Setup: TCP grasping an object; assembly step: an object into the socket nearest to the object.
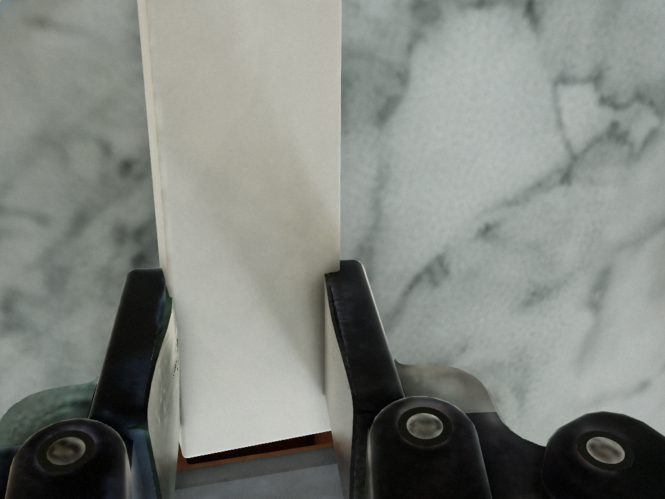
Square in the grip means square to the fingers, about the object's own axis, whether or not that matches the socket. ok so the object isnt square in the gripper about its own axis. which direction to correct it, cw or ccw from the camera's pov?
cw

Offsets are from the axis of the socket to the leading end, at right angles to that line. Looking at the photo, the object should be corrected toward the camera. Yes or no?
No

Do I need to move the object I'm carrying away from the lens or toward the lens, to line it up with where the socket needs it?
I need to move it away from the lens.

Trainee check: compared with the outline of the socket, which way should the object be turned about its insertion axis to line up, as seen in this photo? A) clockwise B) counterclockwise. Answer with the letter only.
A

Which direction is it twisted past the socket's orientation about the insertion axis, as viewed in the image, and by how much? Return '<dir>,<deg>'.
counterclockwise,3

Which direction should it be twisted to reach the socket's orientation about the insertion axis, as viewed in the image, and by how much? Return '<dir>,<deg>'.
clockwise,3
